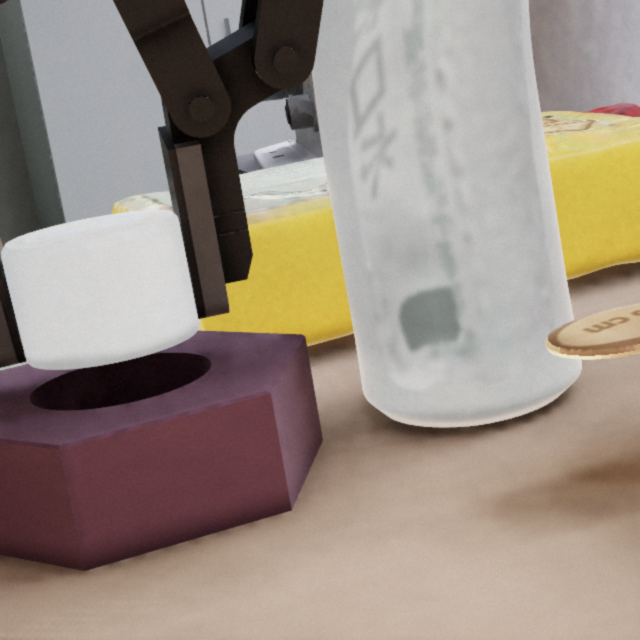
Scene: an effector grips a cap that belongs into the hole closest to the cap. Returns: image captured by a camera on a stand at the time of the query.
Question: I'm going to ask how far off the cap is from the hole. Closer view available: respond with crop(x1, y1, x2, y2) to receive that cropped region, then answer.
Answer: crop(0, 80, 380, 460)
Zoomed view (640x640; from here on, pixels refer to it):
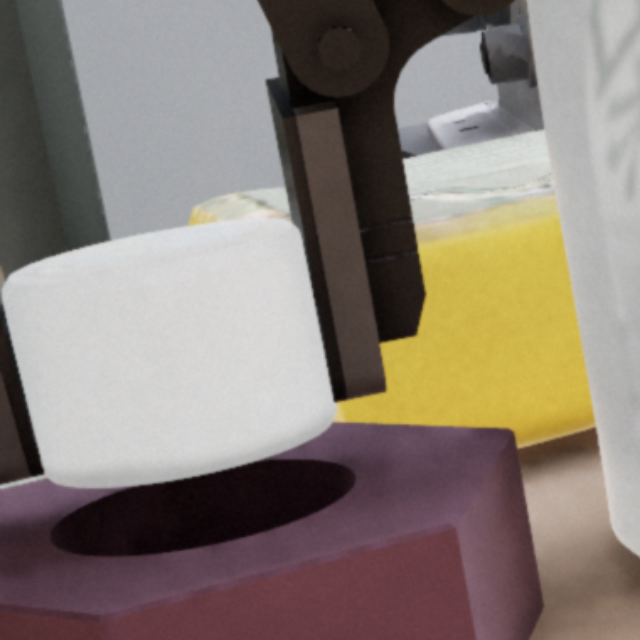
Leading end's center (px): (191, 445)
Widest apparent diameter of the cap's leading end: 303 px
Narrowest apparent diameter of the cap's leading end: 62 px
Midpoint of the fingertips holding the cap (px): (178, 373)
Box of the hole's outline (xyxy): [50, 459, 355, 556]
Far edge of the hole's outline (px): (196, 470)
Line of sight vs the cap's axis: 78 deg
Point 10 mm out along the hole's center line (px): (187, 428)
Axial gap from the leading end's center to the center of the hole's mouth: 7.4 mm
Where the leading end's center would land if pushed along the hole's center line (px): (202, 502)
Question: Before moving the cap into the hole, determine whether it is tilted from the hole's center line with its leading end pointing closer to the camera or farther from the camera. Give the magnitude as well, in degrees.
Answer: 1 deg closer
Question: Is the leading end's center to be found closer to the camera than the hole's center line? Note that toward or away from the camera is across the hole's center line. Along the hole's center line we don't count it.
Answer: No
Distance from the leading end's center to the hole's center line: 1.6 mm
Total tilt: 1 deg
